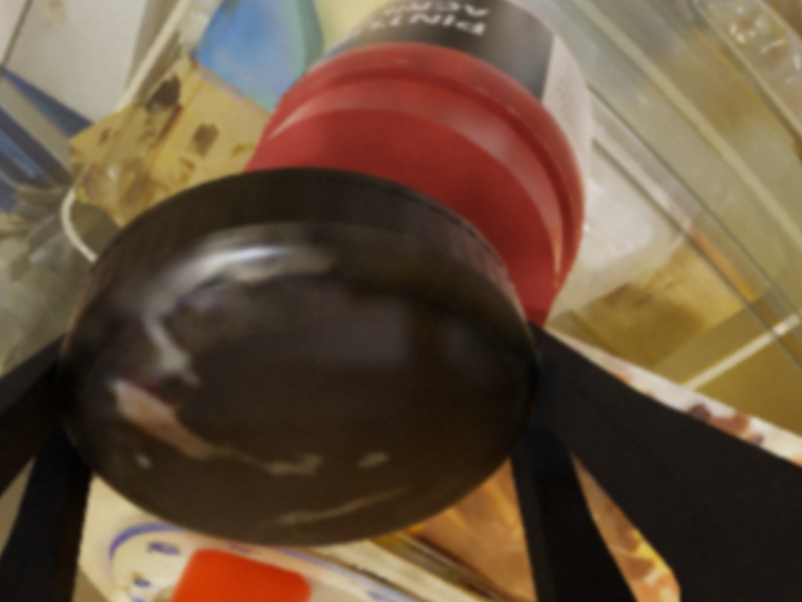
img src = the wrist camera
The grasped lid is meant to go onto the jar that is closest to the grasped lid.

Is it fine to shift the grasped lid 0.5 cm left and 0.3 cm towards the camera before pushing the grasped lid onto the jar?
Not yet. That move goes the wrong way. Tilt the grasped lid's tail end 22 degrees left and 8 degrees away from the camera, pivoting on its leading end. Shift the grasped lid 0.5 cm right and 0.3 cm towards the camera. Then guide it straight on.
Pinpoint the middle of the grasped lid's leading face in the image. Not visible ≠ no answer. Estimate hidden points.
(297, 362)
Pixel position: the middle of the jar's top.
(383, 267)
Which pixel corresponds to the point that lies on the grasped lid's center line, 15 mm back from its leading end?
(299, 438)
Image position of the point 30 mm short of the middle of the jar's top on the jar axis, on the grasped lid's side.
(322, 383)
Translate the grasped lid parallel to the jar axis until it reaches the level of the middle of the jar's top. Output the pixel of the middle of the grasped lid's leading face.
(353, 266)
